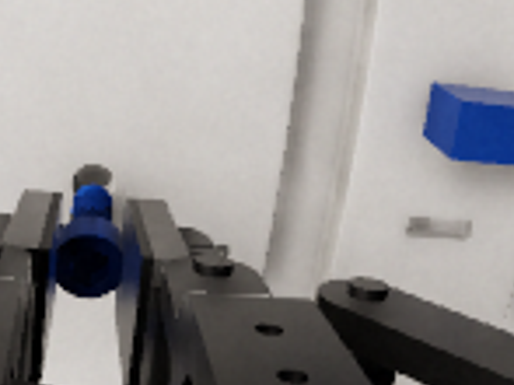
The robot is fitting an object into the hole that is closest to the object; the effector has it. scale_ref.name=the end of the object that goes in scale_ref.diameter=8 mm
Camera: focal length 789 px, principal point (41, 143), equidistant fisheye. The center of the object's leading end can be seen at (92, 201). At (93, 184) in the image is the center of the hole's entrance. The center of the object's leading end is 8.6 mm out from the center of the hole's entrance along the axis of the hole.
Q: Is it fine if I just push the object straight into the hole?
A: Yes. It's lined up and straight, so slide it straight in.

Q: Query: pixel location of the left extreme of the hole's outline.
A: (72, 182)

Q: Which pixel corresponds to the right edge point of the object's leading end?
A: (112, 203)

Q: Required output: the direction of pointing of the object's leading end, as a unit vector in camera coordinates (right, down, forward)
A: [0.08, -0.33, 0.94]

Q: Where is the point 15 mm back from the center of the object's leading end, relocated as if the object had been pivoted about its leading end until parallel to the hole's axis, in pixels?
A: (89, 231)

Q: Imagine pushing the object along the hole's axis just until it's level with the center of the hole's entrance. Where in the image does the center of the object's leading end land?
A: (94, 186)

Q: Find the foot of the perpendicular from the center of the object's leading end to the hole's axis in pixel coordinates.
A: (92, 199)

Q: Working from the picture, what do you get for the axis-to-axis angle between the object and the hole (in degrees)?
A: 2
